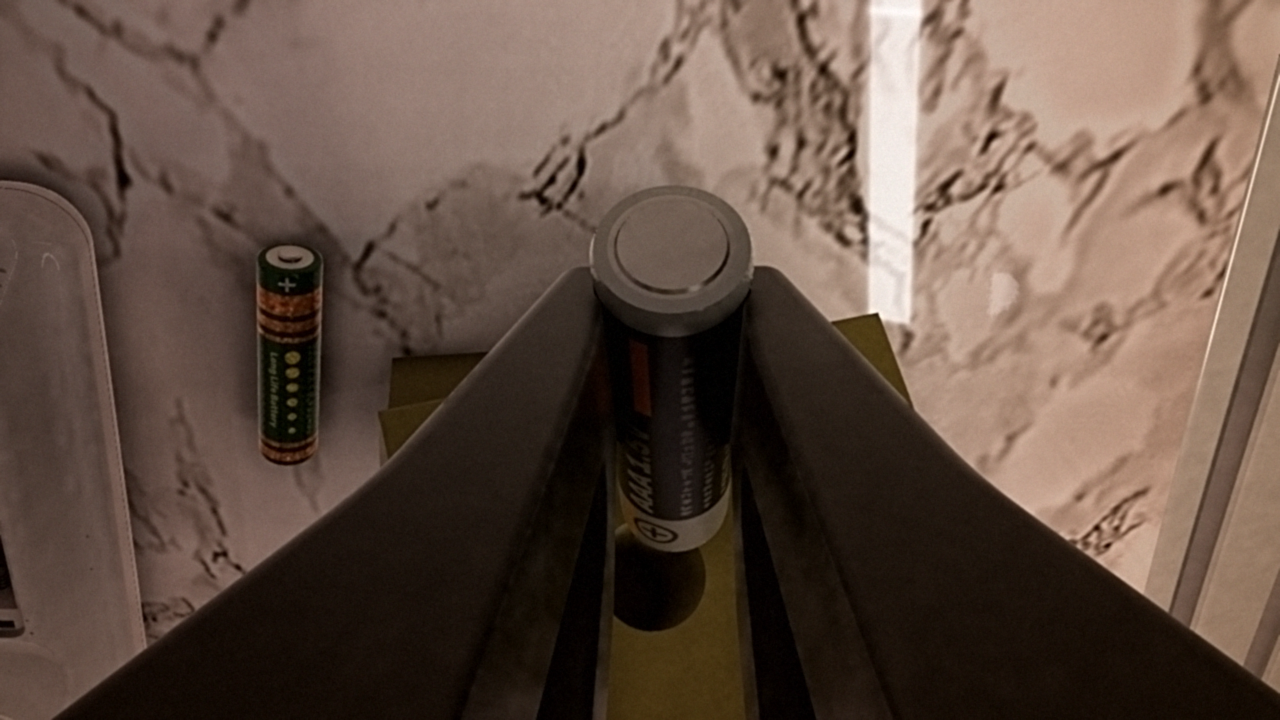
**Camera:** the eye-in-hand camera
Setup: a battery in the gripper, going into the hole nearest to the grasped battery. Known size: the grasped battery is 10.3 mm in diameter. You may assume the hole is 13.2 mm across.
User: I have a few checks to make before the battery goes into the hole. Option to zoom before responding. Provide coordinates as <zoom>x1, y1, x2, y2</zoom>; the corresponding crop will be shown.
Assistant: <zoom>470, 140, 1010, 680</zoom>
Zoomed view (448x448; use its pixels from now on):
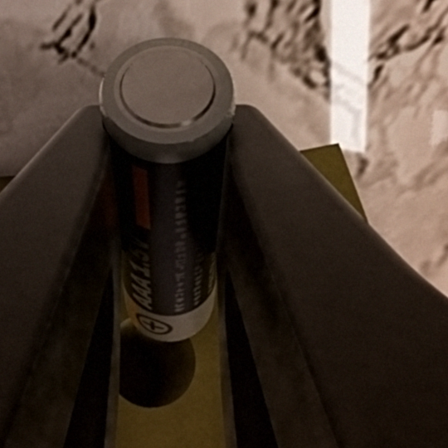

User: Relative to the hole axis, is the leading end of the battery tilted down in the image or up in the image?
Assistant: Down

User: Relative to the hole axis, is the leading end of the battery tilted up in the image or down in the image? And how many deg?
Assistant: 10 degrees down

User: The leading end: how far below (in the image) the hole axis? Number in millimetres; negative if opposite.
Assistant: -3.0

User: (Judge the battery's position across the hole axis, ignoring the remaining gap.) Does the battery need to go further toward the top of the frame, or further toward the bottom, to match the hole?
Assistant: Further toward the bottom

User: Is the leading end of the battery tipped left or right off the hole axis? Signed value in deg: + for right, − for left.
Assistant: 15

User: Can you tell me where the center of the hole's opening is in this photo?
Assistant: (150, 359)

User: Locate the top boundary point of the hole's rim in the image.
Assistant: (150, 313)

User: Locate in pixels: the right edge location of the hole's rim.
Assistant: (195, 361)

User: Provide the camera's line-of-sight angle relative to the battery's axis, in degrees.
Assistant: 22

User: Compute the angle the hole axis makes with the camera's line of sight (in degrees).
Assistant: 16

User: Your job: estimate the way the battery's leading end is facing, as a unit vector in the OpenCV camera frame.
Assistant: [0.03, 0.51, 0.86]

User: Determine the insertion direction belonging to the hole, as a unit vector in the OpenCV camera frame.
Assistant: [-0.22, 0.35, 0.91]

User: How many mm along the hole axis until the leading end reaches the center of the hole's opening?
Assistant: 22.6 mm

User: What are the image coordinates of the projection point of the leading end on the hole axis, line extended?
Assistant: (195, 330)

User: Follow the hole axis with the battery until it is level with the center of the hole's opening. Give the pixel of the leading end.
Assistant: (129, 337)

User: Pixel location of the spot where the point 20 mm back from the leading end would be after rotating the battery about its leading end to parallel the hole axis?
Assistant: (222, 258)

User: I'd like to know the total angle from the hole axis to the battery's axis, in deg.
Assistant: 18
